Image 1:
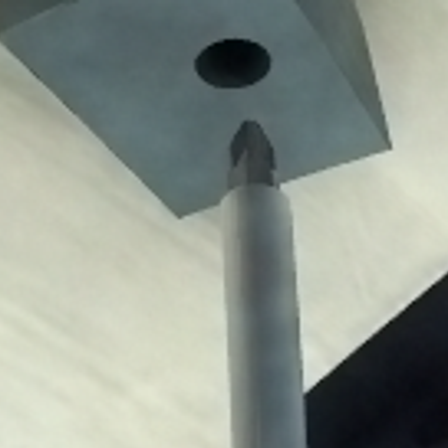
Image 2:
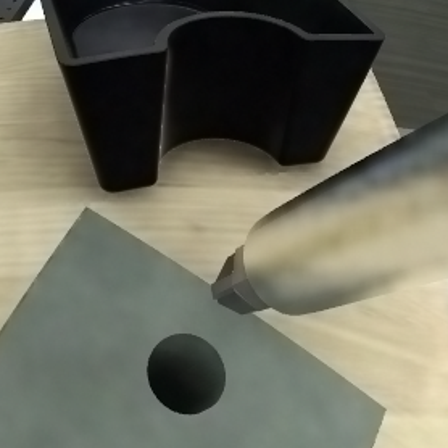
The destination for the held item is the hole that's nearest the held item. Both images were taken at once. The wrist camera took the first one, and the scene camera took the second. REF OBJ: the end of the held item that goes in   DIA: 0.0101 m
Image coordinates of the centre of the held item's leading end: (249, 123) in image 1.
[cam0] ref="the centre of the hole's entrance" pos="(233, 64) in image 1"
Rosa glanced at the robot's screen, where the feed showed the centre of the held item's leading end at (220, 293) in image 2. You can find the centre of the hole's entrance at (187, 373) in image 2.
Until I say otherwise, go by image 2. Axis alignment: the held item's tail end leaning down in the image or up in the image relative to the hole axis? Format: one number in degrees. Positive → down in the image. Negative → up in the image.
9

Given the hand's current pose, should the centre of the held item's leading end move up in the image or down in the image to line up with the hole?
down

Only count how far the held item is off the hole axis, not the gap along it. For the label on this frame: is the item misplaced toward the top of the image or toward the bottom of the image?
Top
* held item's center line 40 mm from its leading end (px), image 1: (265, 359)
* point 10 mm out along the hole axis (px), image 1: (240, 106)
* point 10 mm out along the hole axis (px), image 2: (214, 355)
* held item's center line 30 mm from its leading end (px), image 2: (406, 216)
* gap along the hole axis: 19 mm
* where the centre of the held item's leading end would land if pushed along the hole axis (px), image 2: (167, 339)
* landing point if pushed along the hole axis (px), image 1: (235, 40)
